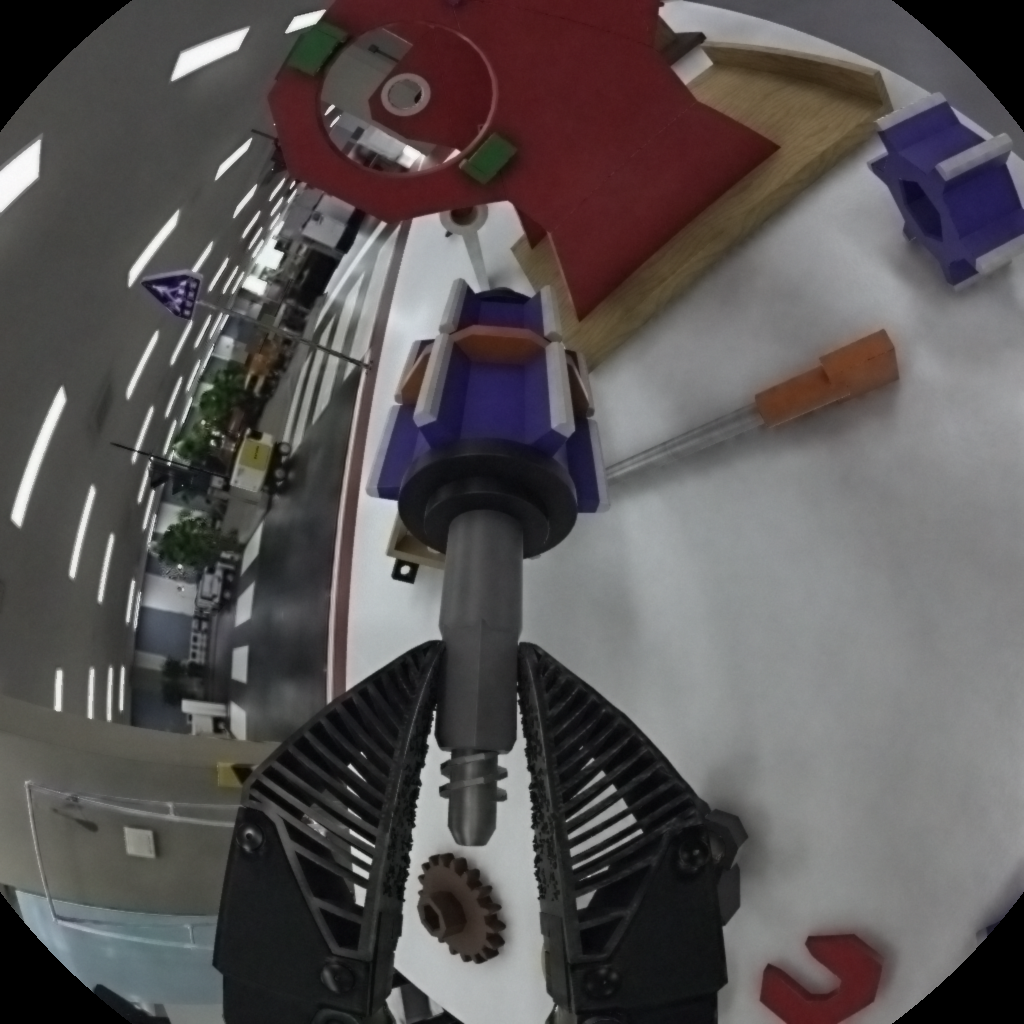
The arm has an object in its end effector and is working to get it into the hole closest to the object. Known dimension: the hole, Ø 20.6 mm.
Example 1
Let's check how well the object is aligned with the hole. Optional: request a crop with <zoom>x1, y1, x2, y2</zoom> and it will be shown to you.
<zoom>340, 170, 580, 410</zoom>
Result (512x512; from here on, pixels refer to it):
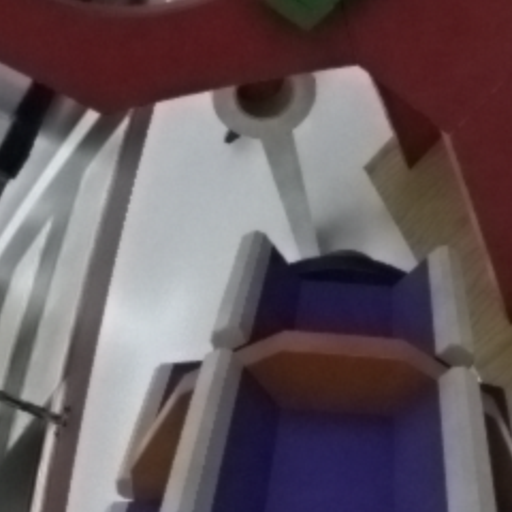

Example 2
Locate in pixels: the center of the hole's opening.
(264, 93)

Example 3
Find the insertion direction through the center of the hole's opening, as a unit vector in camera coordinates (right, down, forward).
[-0.21, -0.81, 0.54]

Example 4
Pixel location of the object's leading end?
(346, 281)

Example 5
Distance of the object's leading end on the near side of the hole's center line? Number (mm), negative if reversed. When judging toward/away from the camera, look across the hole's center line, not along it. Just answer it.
0.7

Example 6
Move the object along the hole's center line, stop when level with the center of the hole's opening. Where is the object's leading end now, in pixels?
(263, 91)

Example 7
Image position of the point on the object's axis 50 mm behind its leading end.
(337, 393)

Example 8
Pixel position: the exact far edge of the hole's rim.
(274, 115)

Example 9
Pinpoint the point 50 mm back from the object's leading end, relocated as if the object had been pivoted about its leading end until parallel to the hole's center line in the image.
(396, 401)

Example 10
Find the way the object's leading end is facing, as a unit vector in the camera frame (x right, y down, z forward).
[0.02, -0.80, 0.60]

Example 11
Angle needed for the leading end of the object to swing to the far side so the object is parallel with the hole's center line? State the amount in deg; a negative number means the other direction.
-7

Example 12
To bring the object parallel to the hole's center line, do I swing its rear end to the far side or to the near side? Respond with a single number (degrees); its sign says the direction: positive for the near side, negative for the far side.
-7

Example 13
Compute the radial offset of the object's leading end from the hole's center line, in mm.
0.7 mm
